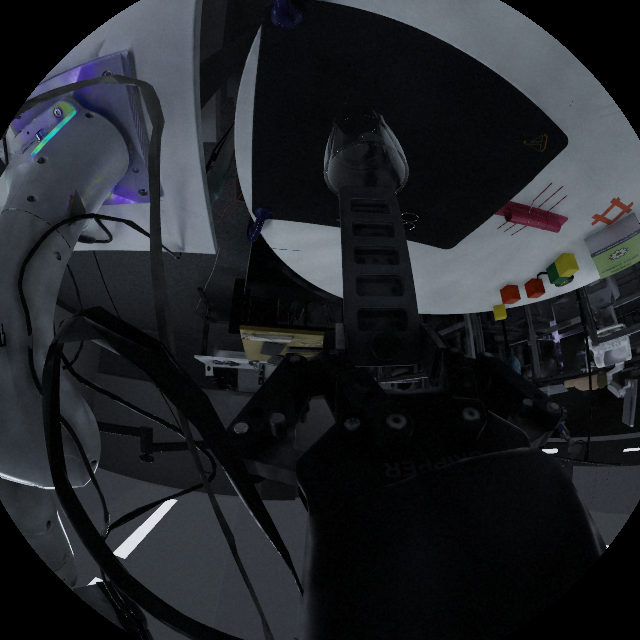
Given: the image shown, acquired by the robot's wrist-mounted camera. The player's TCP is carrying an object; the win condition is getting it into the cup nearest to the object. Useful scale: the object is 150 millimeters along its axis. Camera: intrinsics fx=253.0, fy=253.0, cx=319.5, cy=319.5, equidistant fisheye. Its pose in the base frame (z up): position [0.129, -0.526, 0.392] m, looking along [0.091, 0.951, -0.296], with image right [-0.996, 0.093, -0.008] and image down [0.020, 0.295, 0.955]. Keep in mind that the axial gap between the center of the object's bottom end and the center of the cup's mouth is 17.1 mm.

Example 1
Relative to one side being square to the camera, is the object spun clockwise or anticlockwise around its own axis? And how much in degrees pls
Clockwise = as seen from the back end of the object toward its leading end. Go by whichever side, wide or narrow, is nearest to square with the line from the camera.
Clockwise, 14°

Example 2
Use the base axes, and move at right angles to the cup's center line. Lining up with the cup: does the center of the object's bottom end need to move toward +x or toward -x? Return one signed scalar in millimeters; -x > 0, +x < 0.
1

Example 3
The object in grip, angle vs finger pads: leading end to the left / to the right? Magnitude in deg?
Left, 1°

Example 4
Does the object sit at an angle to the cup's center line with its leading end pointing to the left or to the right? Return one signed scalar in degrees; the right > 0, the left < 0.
0

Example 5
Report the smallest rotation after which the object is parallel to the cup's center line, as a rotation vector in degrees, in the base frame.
[-1, 0, 0]

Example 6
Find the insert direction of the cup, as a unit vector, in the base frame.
[0.00, 0.00, -1.00]

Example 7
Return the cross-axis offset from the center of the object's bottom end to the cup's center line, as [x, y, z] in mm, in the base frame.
[-1.4, -0.5, 0.0]
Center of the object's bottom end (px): [366, 188]
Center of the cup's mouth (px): [366, 175]
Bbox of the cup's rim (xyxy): [327, 144, 405, 201]
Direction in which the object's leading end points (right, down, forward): [0.01, -0.95, 0.31]
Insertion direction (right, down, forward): [0.01, -0.96, 0.30]
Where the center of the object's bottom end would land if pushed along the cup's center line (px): [364, 175]
